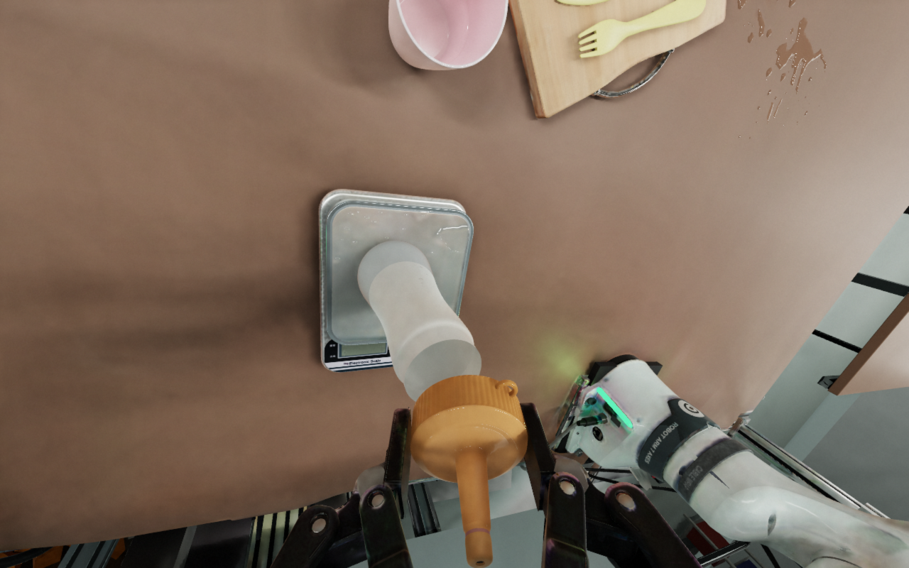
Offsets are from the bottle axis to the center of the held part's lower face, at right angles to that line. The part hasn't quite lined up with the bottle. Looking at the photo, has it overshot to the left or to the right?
It has overshot to the right.
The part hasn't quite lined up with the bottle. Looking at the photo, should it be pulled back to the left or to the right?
It should be pulled back to the left.
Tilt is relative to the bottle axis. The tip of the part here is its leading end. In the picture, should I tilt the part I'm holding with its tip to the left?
Yes
